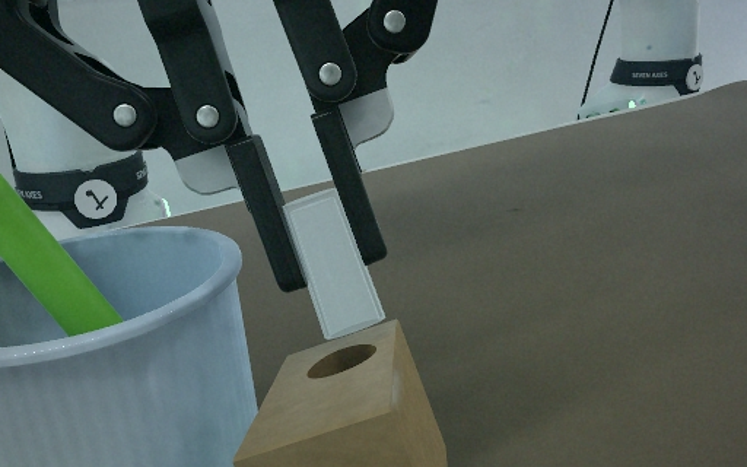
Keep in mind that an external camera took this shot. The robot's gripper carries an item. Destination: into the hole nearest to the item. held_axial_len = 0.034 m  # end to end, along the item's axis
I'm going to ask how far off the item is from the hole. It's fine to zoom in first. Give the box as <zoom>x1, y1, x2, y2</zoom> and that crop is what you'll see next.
<zoom>210, 160, 470, 420</zoom>
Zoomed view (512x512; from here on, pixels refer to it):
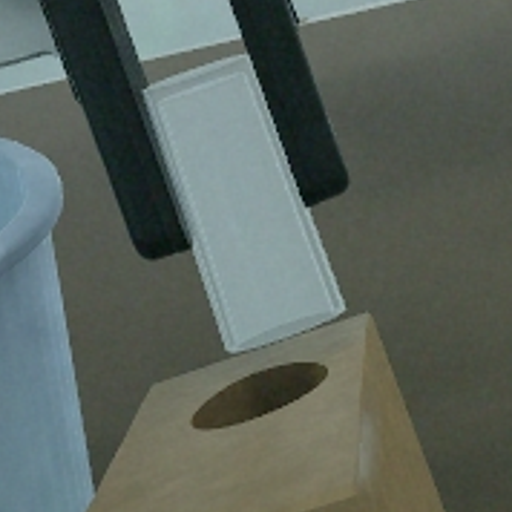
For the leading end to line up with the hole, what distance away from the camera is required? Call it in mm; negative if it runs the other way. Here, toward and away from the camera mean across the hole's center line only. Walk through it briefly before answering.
Leading end at [286, 329], hole at [259, 393]
Gap along the axis ≈ 4.3 mm
Pushed straight in, it lands at [298, 360]
Its miss has a component of 16.2 px farther from the camera
Scale that way ≈ 2.32 px/mm
Offset = 16.2 / 2.32 = 7.0 mm
=> -7.0
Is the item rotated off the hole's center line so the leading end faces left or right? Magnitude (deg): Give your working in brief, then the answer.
Leading end at [286, 329]
30 mm back along its center line: [207, 105]
If it were straight, that would be at [201, 108]
The difference has a component of 7.3 px right
At about 8.05 px/mm, that's 7.3 / 8.05 = 0.9 mm
Its rear end leans asin(0.9 / 30) = 2° that way, so its leading end points left
=> 2° left
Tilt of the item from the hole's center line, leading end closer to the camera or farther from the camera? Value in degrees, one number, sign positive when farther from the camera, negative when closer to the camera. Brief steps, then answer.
If it were straight, the item would be seen about 75° from end-on
It's seen about 83° from end-on
Its rear end leans 83 - 75 = 8° farther from the camera, so its leading end points closer to the camera
=> -8
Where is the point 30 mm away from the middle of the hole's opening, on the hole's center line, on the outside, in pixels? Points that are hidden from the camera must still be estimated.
[169, 164]
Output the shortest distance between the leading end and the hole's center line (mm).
9.2
